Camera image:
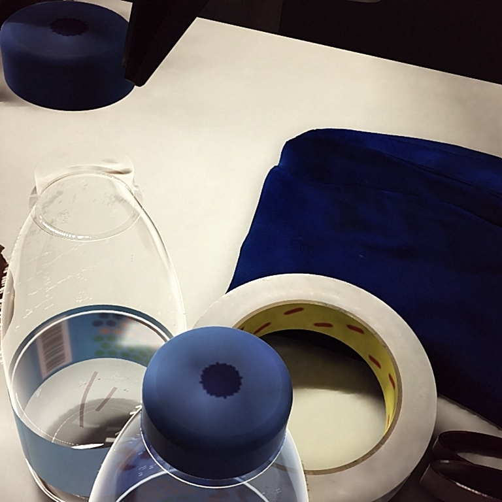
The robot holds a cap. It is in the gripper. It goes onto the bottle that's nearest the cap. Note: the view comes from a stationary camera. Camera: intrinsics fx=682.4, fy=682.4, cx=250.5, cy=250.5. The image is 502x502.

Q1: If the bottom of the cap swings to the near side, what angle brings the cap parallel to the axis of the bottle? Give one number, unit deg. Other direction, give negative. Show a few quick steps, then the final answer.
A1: Bottom at (72, 75)
10 mm back along its center line: (70, 38)
If it were straight, that would be at (69, 38)
The difference has a component of 0.2 px to the near side
At about 2.09 px/mm, that's 0.2 / 2.09 = 0.1 mm
Its tail end leans asin(0.1 / 10) = 1° that way, so its bottom points to the far side
Answer: +1
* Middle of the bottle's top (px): (86, 199)
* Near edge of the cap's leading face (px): (74, 112)
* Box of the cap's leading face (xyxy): [4, 43, 137, 112]
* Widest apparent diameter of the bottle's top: 115 px
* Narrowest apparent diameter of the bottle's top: 73 px
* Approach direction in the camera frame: [-0.12, 0.71, 0.70]
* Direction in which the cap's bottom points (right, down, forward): [-0.13, 0.70, 0.70]
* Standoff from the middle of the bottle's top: 41.0 mm
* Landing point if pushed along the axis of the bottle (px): (81, 201)
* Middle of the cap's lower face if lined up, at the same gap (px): (78, 73)
